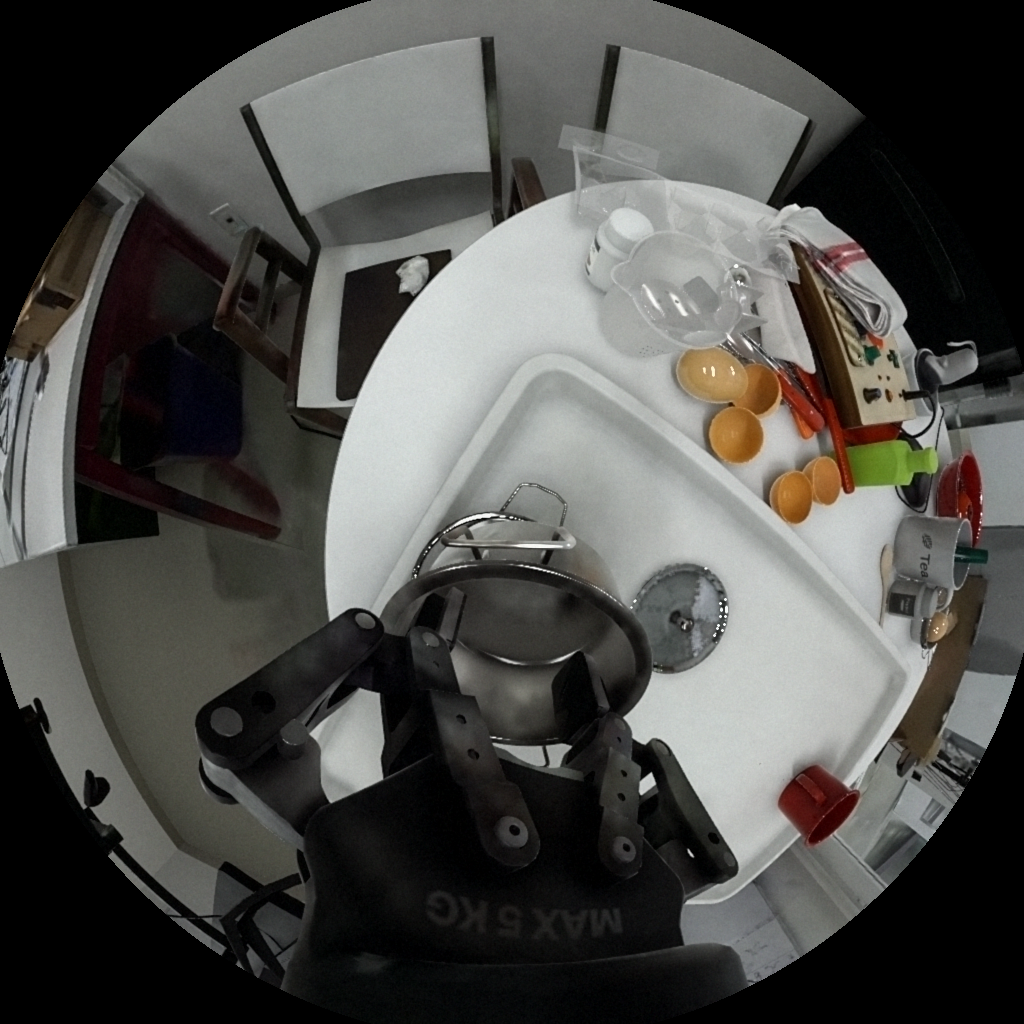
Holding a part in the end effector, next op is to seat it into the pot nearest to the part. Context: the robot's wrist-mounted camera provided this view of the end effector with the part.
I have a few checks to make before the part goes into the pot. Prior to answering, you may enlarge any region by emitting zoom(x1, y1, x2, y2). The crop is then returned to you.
zoom(320, 390, 680, 750)
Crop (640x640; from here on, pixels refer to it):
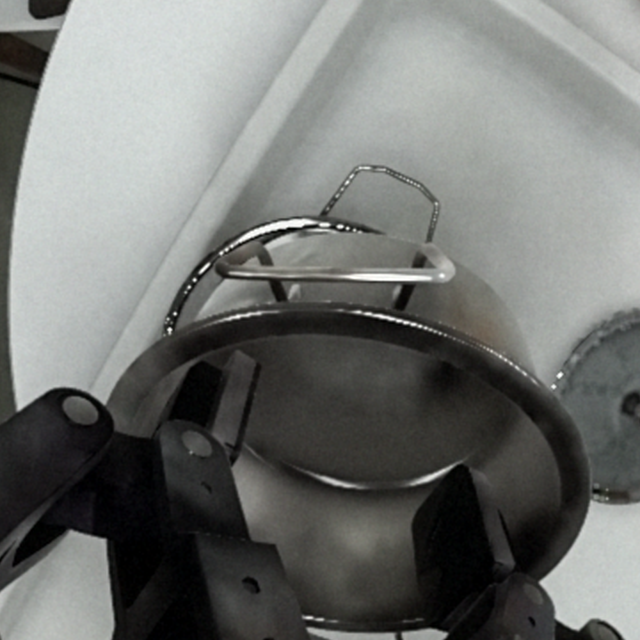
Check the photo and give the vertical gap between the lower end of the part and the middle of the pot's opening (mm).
34 mm
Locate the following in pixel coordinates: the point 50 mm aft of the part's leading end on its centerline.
(333, 535)
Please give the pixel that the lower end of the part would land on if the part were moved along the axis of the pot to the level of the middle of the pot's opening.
(355, 348)
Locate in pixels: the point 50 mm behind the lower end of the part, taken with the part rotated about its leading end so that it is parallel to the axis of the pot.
(372, 451)
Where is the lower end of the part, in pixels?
(360, 377)
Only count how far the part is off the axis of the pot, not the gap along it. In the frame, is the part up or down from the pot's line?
It's up from the line in the frame.
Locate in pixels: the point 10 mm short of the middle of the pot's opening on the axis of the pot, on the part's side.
(309, 382)
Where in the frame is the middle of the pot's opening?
(311, 373)
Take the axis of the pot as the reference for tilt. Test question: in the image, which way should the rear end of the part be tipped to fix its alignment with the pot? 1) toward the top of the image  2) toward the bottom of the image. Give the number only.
1
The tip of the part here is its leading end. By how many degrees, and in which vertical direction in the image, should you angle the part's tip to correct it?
24° down
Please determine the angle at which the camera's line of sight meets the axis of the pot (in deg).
15°
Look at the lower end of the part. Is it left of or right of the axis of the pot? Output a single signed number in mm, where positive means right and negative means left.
+13
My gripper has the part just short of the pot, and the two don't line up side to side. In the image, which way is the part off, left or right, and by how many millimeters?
Right, 13 mm
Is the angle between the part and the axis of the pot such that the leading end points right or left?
Right
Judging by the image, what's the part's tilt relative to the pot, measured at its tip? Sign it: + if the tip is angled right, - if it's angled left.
8°
